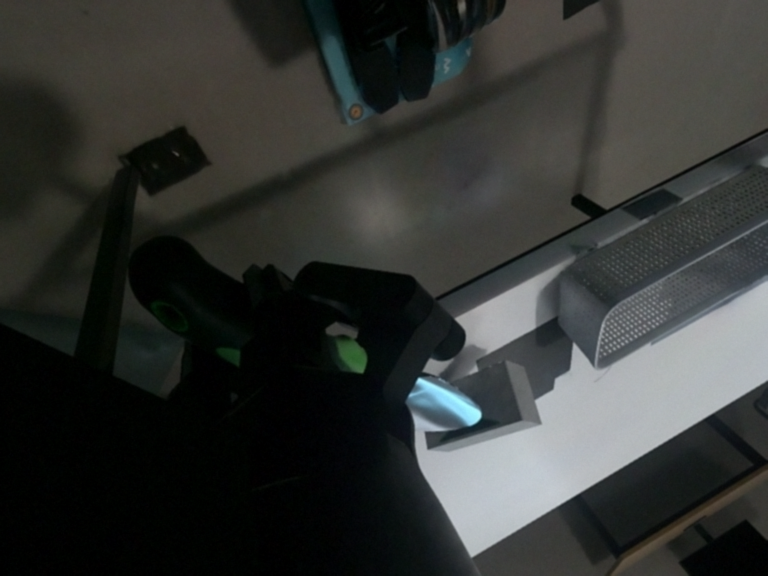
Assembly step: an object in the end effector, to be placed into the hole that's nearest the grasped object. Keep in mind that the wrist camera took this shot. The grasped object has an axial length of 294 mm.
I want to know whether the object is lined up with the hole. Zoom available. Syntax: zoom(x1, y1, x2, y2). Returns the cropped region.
zoom(230, 206, 600, 576)
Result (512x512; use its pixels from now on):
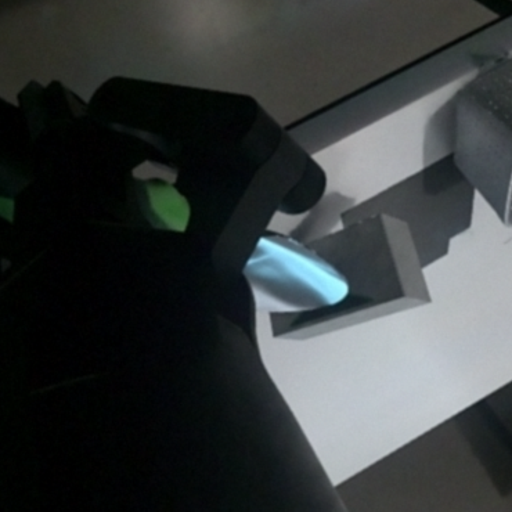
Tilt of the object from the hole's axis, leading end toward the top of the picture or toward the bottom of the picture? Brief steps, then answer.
Leading end at (323, 305)
50 mm back along its center line: (287, 285)
If it were straight, that would be at (272, 297)
The difference has a component of 14.1 px toward the top of the picture
At about 1.86 px/mm, that's 14.1 / 1.86 = 7.6 mm
Its back end leans asin(7.6 / 50) = 9° that way, so its leading end points toward the bottom of the picture
Final answer: down
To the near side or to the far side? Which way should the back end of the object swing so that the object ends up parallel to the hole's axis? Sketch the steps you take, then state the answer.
Leading end at (323, 305)
50 mm back along its center line: (287, 285)
If it were straight, that would be at (272, 297)
The difference has a component of 12.1 px to the near side
At about 1.42 px/mm, that's 12.1 / 1.42 = 8.5 mm
Its back end leans asin(8.5 / 50) = 10° that way, so its leading end points to the far side
Final answer: far side
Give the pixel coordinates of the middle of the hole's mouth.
(328, 306)
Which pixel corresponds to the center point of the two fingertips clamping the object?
(12, 151)
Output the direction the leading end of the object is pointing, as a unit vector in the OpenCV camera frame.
[0.54, 0.46, 0.71]
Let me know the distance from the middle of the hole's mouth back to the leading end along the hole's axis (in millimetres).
8.1
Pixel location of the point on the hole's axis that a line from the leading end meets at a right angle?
(320, 305)
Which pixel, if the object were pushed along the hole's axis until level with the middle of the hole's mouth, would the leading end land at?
(331, 306)
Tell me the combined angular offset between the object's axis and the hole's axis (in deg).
13
